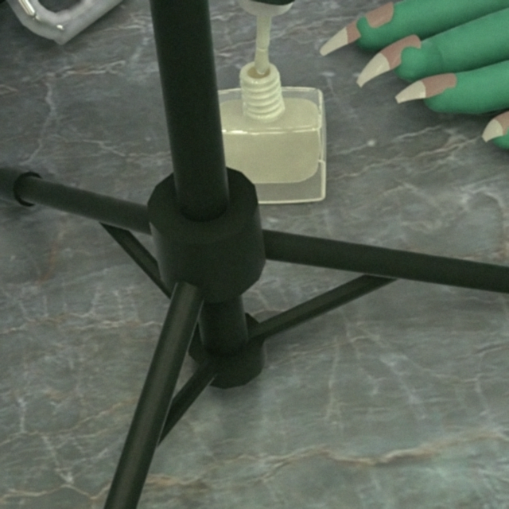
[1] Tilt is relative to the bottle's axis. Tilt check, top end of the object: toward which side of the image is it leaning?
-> Right
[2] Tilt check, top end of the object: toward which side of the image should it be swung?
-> Left
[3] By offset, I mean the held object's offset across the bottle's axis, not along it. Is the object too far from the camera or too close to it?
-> Too close to the camera, by 4.4 mm.
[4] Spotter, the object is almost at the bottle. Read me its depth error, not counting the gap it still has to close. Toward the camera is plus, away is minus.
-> +4.4 mm
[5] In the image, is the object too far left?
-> No
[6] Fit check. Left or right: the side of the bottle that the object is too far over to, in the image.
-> Right
